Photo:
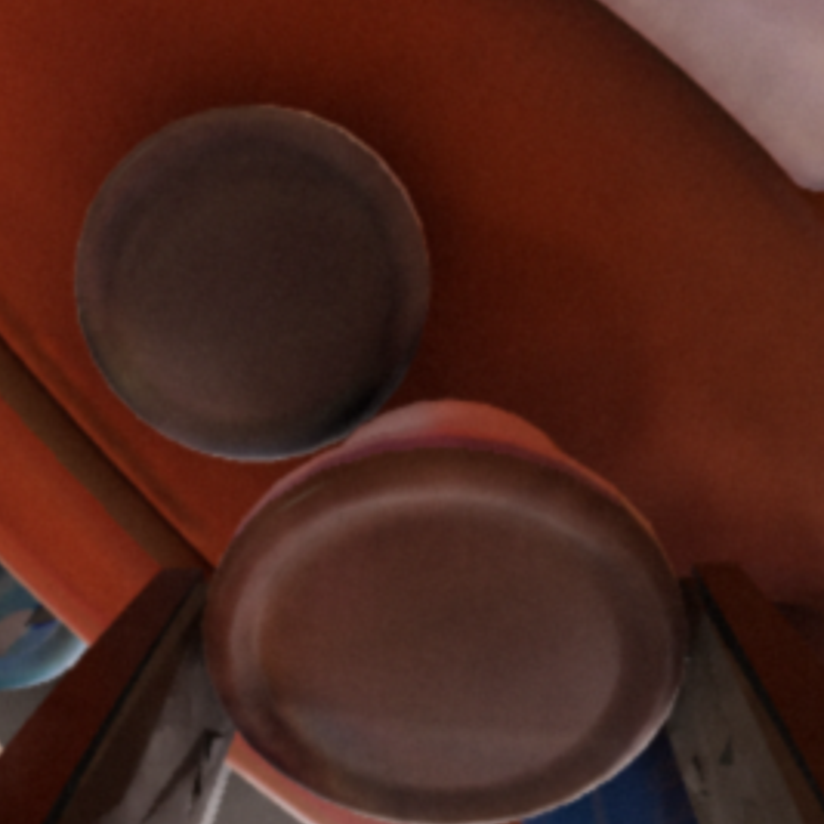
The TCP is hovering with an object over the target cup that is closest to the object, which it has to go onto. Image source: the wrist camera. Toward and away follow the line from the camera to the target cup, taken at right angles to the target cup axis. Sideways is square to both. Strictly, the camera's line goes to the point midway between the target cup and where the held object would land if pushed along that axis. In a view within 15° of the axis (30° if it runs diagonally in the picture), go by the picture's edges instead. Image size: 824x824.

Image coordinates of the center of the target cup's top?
x=238, y=295

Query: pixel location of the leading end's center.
x=449, y=525

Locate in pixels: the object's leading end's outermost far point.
x=401, y=626

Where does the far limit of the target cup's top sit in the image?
x=192, y=455

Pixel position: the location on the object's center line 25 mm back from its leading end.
x=444, y=676

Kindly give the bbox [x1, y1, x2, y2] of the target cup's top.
[71, 106, 427, 465]

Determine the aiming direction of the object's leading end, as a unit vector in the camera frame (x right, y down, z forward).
[-0.04, -0.54, 0.84]

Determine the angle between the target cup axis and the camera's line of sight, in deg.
21.4°

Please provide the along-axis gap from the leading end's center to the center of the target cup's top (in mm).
7 mm

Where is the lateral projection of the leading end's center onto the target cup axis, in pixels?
x=218, y=314

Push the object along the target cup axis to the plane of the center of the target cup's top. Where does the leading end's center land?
x=450, y=493

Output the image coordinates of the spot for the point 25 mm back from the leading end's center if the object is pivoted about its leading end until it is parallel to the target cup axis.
x=443, y=681

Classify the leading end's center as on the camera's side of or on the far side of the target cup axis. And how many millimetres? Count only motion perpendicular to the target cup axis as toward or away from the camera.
far side, 14 mm

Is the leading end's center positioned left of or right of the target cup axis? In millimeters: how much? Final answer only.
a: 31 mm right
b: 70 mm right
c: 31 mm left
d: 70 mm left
a

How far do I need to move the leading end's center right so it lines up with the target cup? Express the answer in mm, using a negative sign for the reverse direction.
-31

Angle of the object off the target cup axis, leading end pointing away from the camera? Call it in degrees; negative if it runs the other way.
1.1

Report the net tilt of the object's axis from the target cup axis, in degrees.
1.1°

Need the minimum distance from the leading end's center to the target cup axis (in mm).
33 mm
